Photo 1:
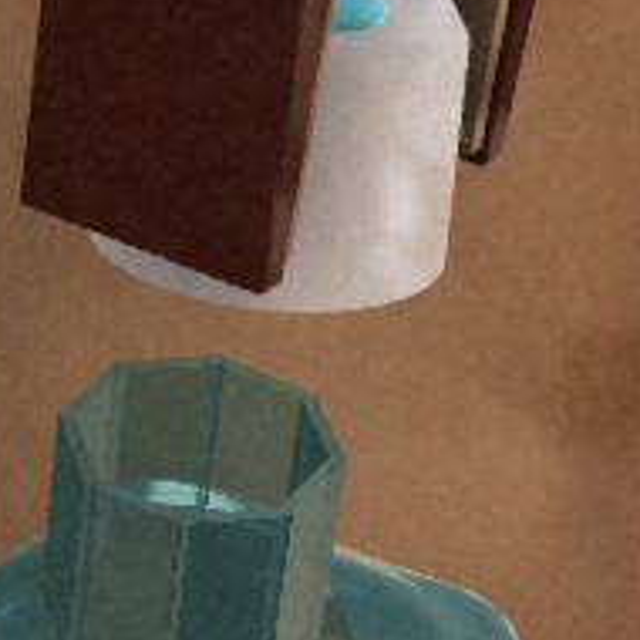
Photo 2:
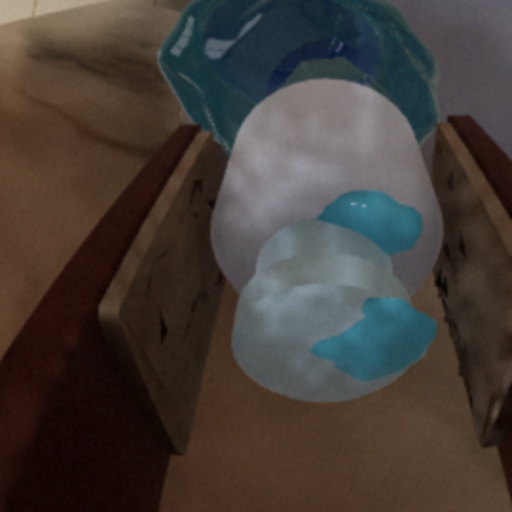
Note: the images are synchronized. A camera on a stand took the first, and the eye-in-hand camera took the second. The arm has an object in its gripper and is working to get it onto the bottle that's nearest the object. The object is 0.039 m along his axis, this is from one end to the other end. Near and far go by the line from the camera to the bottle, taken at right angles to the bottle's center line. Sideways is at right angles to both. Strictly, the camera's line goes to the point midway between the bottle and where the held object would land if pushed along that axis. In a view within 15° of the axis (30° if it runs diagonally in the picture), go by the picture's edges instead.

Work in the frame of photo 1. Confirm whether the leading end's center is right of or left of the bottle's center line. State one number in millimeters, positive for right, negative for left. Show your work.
Leading end at (267, 240), bottle at (202, 437)
Gap along the axis ≈ 17.6 mm
Pushed straight on, it lands at (246, 403)
Its miss has a component of 39.0 px right
Scale that way ≈ 11.28 px/mm
Offset = 39.0 / 11.28 = 3.5 mm
So: +3.5
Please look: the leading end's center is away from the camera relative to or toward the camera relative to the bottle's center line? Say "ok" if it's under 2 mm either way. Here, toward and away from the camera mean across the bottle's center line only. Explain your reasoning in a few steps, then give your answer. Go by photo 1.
Photo 1: leading end at (267, 240), bottle at (202, 437)
Photo 2: leading end at (325, 167), bottle at (343, 133)
Let g be the gap along the axis, d the offset away from photo 1's camera, and s the offset to the right in photo 1
s ≈ 3.5 mm
In photo 1 it looks 17.6 mm out along the axis: 0.8 g + 0.59 d = 17.6
In photo 2 it looks -5.6 mm across the axis (right is positive): -1.0 d + 0.05 s = -5.6
Solving: g = 17.7 mm, d = 5.8 mm
So: away
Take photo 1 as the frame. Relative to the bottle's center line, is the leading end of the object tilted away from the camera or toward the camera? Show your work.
If it were straight, the object would be seen about 56° from end-on
It's seen about 68° from end-on
Its back end leans 68 - 56 = 12° away from the camera, so its leading end points toward the camera
So: toward
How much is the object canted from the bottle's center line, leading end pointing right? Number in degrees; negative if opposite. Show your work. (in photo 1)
Leading end at (267, 240)
10 mm back along its center line: (278, 132)
If it were straight, that would be at (280, 143)
The difference has a component of 3.0 px left
At about 11.72 px/mm, that's 3.0 / 11.72 = 0.3 mm
Its back end leans asin(0.3 / 10) = 2° that way, so its leading end points right
So: +2
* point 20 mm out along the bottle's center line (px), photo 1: (225, 249)
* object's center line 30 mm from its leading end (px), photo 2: (328, 298)
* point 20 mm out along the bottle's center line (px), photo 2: (369, 171)
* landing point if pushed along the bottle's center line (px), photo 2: (310, 134)
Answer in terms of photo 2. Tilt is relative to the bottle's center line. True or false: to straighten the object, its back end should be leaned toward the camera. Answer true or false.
true
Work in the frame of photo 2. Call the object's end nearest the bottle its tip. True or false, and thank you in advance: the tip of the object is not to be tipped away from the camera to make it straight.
False
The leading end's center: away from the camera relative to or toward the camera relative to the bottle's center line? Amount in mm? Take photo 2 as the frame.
toward, 3.3 mm
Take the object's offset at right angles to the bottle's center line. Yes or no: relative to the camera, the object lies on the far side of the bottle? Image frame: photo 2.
No
